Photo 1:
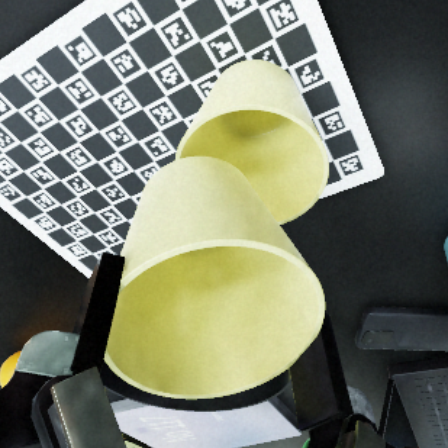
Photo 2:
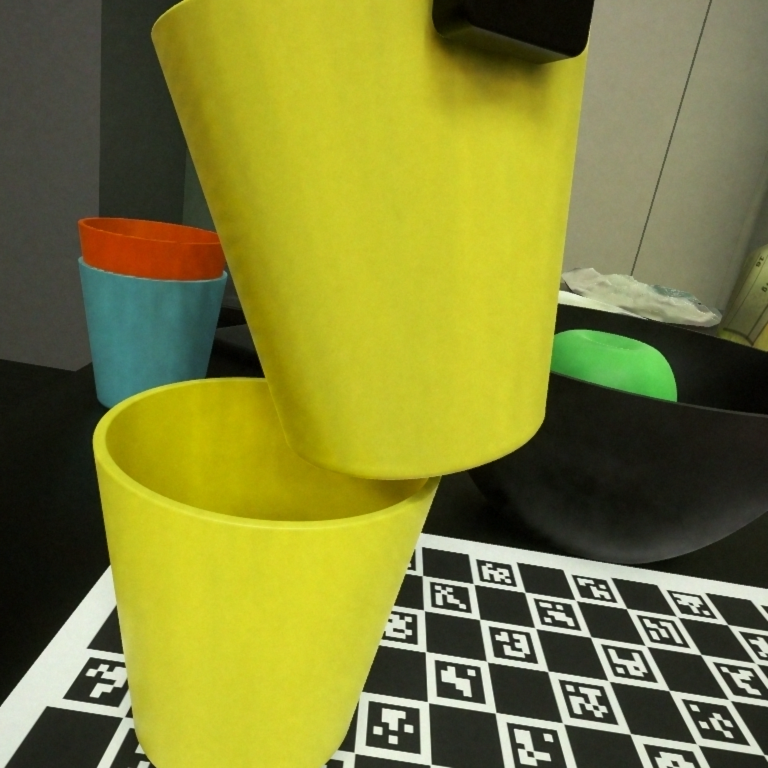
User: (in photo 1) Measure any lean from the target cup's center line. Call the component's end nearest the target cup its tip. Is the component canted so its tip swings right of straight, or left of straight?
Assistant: Left
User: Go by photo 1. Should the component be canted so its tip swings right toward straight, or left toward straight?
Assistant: Right
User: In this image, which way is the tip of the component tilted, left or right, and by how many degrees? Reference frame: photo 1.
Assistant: Left, 12 degrees
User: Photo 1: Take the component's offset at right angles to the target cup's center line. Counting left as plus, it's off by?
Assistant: 24.9 mm
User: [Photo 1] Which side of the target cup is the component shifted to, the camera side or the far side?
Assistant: The far side, 17.4 mm.
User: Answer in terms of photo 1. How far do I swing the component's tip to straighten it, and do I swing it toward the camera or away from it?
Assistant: 11°, toward the camera
